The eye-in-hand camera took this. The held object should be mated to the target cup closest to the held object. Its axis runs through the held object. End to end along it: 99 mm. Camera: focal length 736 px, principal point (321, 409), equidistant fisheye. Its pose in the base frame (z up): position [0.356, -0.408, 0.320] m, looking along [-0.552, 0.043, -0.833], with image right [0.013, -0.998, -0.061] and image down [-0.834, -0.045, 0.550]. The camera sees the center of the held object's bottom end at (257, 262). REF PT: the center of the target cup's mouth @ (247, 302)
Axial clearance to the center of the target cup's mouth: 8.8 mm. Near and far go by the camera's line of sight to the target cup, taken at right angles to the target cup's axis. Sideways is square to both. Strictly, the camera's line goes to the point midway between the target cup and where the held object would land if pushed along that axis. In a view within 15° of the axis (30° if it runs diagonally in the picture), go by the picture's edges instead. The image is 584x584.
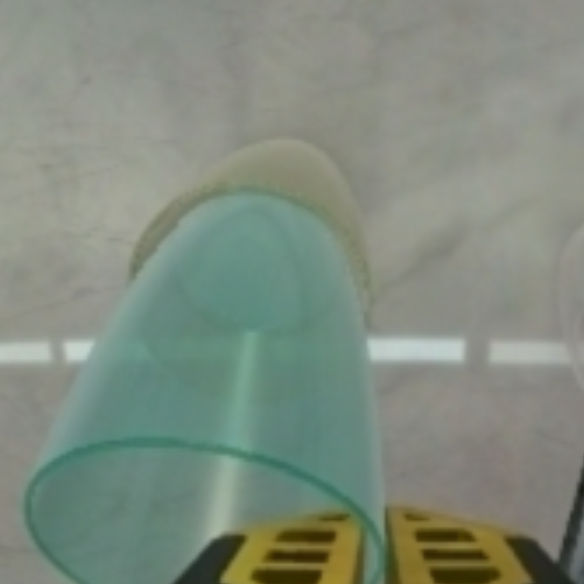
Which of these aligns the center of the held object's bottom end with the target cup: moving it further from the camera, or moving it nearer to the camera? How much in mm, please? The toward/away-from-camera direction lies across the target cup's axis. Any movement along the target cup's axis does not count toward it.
further, 18 mm
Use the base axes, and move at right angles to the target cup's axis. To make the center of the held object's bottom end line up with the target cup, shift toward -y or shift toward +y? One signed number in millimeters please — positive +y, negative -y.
5
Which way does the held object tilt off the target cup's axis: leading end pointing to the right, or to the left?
left
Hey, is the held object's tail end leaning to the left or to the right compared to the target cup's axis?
right
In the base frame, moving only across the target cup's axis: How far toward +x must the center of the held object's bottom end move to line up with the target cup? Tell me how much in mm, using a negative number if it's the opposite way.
-17
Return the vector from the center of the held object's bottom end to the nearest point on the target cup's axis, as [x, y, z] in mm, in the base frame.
[-17.3, 5.0, 0.0]
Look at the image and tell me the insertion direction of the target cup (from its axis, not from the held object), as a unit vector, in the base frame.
[0.00, 0.00, -1.00]
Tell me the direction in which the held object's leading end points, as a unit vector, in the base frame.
[0.27, 0.00, -0.96]
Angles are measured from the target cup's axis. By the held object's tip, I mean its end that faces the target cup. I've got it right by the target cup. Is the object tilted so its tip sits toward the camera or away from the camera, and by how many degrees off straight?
Tip toward the camera, 15°
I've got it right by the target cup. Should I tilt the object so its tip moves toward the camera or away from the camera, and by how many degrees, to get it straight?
Tip away from the camera, 15°
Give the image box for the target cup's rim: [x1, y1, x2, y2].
[132, 188, 365, 402]
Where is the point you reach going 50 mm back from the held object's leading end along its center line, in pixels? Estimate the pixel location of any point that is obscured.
(232, 386)
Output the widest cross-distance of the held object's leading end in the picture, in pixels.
175 px
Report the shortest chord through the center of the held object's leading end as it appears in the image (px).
136 px
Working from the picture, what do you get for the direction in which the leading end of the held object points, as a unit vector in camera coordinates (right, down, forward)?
[0.06, -0.76, 0.65]
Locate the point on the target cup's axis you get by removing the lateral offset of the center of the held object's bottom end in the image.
(242, 314)
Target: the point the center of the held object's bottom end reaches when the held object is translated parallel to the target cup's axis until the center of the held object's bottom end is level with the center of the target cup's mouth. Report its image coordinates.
(261, 251)
